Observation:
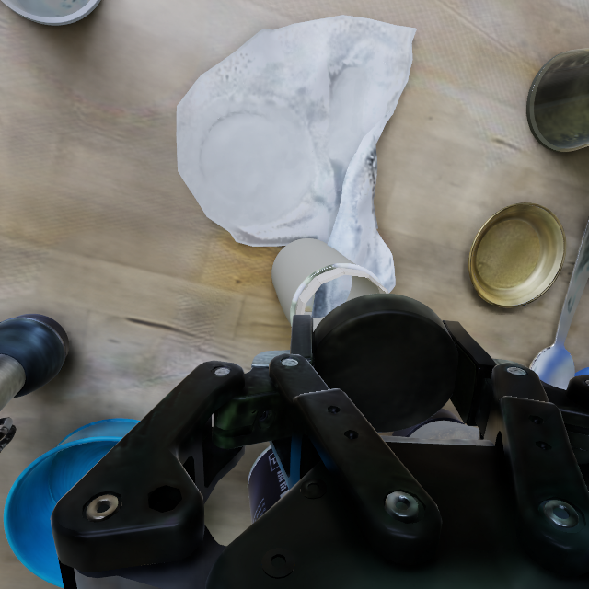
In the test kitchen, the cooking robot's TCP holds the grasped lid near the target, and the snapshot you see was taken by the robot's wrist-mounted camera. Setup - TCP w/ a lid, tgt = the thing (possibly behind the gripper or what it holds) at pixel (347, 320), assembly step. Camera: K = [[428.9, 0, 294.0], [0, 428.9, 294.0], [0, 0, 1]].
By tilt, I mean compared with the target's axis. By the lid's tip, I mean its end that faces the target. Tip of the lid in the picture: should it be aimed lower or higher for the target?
lower
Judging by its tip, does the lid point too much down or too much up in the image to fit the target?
up
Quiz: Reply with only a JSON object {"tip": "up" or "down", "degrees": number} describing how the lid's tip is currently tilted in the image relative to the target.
{"tip": "up", "degrees": 11.0}
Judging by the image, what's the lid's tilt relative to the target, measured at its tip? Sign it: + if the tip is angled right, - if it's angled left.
10.7°
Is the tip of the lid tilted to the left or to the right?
The tip is tilted to the right.
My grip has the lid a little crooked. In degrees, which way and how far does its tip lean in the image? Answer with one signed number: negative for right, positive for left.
-10.7°
